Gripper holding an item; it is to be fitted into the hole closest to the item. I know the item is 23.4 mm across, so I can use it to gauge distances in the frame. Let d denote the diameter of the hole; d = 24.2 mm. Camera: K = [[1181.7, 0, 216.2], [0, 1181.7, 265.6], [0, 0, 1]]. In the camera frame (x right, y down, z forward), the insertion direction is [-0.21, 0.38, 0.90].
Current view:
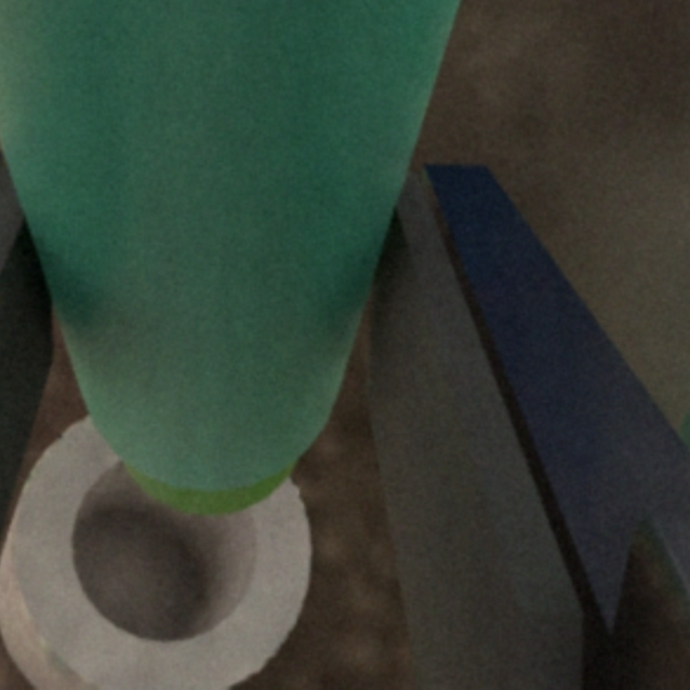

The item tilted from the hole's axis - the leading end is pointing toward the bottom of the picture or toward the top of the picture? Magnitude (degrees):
Down, 1 degree
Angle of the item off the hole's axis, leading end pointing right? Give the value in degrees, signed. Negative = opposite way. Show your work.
Leading end at [210, 421]
50 mm back along its center line: [208, 199]
If it were straight, that would be at [369, 223]
The difference has a component of 156.5 px left
At about 14.83 px/mm, that's 156.5 / 14.83 = 10.6 mm
Its tail end leans asin(10.6 / 50) = 12° that way, so its leading end points right
Answer: 12
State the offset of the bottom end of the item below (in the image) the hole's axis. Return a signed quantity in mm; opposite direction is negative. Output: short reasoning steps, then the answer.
Leading end at [210, 421], hole at [166, 543]
Gap along the axis ≈ 34.7 mm
Pushed straight in, it lands at [154, 491]
Its miss has a component of 51.3 px toward the top of the picture
Scale that way ≈ 7.77 px/mm
Offset = 51.3 / 7.77 = 6.6 mm
Answer: -6.6
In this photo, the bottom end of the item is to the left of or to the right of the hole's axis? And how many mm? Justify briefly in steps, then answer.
Leading end at [210, 421], hole at [166, 543]
Gap along the axis ≈ 34.7 mm
Pushed straight in, it lands at [154, 491]
Its miss has a component of 12.8 px left
Scale that way ≈ 7.64 px/mm
Offset = 12.8 / 7.64 = 1.7 mm
Answer: Left, 1.7 mm
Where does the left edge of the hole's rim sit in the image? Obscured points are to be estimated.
[71, 539]
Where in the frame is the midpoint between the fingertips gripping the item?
[209, 270]
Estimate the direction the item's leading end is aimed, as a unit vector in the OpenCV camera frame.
[0.00, 0.41, 0.91]
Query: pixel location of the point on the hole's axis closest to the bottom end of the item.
[226, 486]
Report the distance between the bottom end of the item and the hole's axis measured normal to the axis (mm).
6.8 mm
